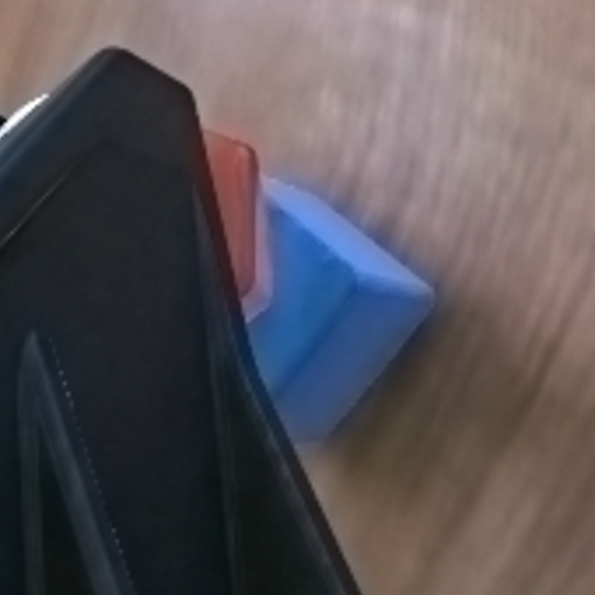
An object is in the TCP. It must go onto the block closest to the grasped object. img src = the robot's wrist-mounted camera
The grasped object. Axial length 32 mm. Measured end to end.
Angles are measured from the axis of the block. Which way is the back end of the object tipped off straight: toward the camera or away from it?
The back end is tipped away from the camera.

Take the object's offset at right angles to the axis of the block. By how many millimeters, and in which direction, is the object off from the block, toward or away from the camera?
7 mm toward the camera

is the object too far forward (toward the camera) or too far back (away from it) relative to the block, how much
too far forward, 7 mm

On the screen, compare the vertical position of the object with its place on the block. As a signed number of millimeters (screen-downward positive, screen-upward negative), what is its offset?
-3 mm

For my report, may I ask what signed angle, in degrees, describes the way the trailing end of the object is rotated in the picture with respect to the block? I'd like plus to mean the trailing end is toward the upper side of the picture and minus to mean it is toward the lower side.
+12°
